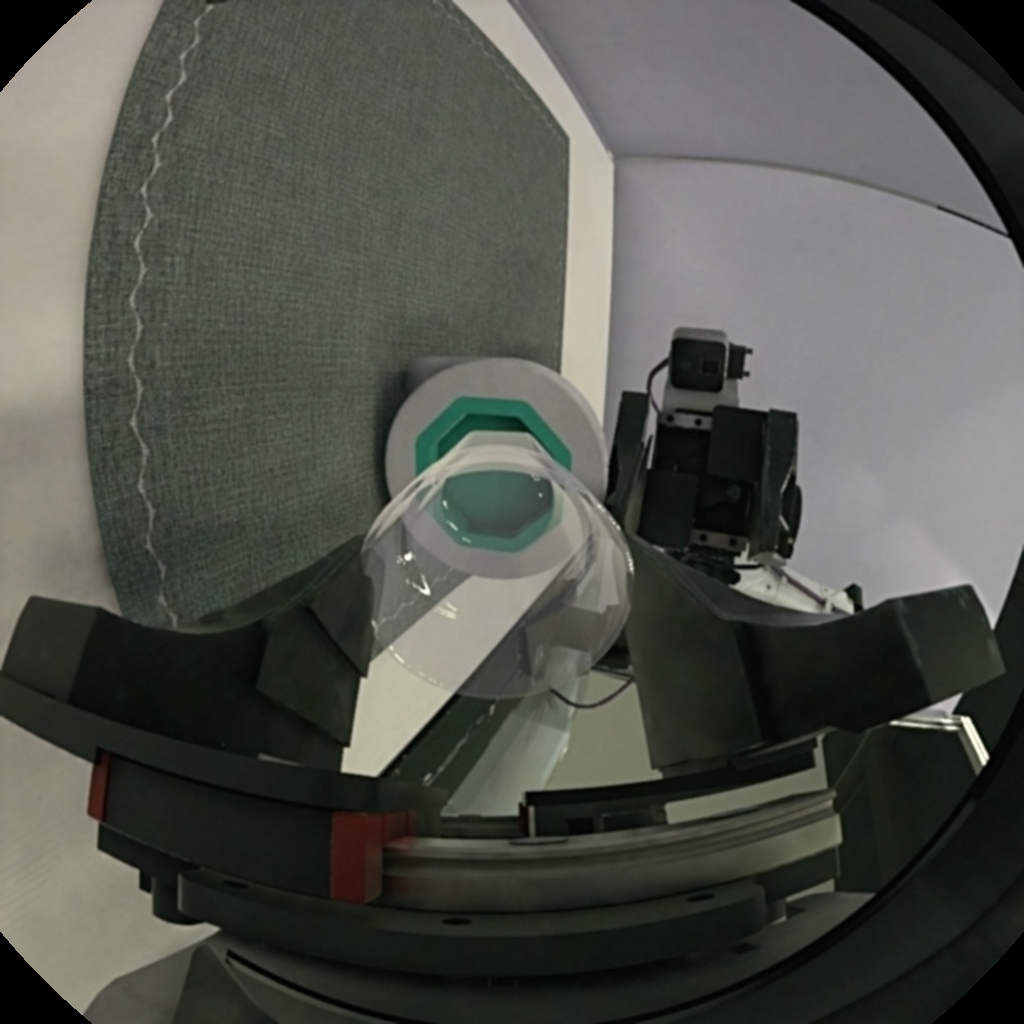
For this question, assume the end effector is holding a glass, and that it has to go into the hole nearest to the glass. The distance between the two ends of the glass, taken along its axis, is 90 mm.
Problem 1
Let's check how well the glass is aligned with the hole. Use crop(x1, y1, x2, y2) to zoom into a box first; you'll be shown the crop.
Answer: crop(320, 270, 720, 670)
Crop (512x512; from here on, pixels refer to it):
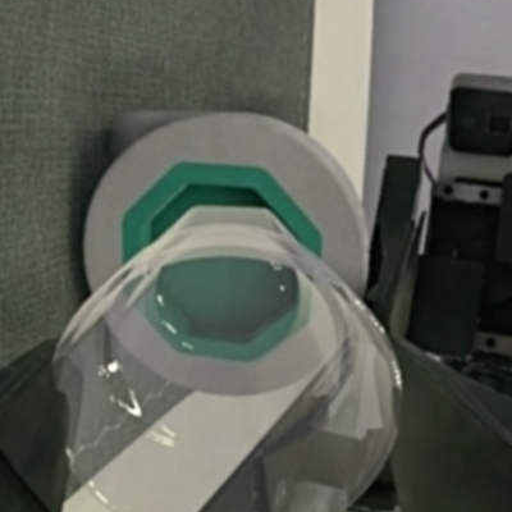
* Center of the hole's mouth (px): (216, 266)
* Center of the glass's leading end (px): (228, 289)
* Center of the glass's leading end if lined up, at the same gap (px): (198, 287)
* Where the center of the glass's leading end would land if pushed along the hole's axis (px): (243, 267)
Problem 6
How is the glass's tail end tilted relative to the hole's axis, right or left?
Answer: Right
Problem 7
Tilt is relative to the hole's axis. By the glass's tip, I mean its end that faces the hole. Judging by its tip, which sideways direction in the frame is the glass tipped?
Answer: Left
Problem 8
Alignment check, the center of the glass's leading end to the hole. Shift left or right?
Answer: Left
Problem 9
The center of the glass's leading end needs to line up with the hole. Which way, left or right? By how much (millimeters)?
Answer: Left, 11.2 mm
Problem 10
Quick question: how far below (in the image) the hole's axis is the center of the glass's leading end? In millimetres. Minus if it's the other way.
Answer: 0.1
